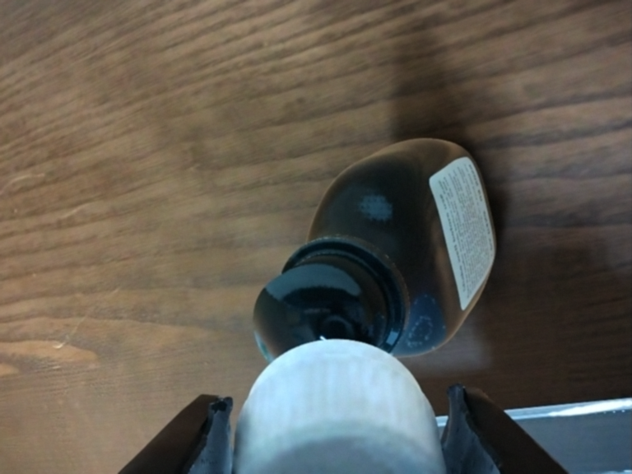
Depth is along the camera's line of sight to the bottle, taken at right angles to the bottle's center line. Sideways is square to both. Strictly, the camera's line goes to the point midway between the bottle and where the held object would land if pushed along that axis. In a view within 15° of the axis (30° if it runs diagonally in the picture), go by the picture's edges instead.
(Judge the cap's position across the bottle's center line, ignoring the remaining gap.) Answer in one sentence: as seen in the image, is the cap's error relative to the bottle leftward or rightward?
Its error is rightward.
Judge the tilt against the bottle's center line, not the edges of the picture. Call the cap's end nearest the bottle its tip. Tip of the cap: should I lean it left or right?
Right.
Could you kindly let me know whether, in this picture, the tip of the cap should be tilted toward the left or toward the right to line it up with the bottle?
The tip should be tilted toward the right.
